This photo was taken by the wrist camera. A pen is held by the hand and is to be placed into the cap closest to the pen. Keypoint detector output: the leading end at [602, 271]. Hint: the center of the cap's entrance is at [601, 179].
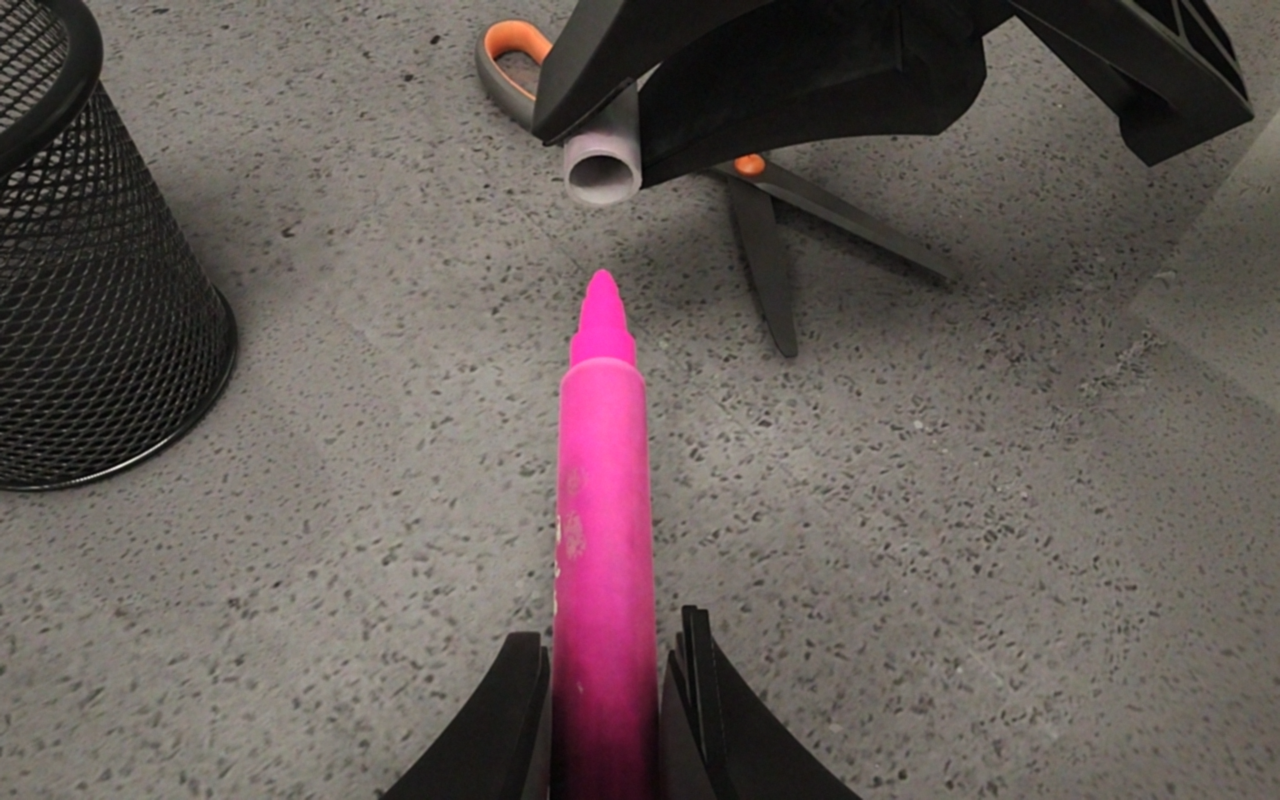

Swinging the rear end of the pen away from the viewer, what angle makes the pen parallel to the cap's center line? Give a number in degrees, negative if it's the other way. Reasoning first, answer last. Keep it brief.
If it were straight, the pen would be seen about 49° from end-on
It's seen about 50° from end-on
Its rear end leans 50 - 49 = 1° away from the viewer, so its leading end points toward the viewer
Answer: -1
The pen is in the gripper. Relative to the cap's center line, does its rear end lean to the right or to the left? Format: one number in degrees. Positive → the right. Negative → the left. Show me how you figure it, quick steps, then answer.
Leading end at [602, 271]
50 mm back along its center line: [604, 512]
If it were straight, that would be at [606, 511]
The difference has a component of 2.0 px to the left
At about 6.27 px/mm, that's 2.0 / 6.27 = 0.3 mm
Its rear end leans asin(0.3 / 50) = 0° that way
Answer: 0
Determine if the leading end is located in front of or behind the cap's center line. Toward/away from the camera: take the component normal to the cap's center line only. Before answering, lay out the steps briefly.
Leading end at [602, 271], cap at [601, 179]
Gap along the axis ≈ 16.1 mm
Pushed straight in, it lands at [601, 210]
Its miss has a component of 30.4 px away from the viewer
Scale that way ≈ 3.74 px/mm
Offset = 30.4 / 3.74 = 8.1 mm
Answer: Behind
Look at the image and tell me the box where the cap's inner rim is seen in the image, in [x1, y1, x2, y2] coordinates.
[568, 154, 633, 203]
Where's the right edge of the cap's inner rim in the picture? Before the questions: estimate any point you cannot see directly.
[634, 179]
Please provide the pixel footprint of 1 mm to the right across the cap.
5.2
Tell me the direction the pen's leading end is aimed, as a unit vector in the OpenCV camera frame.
[-0.03, -0.85, 0.53]
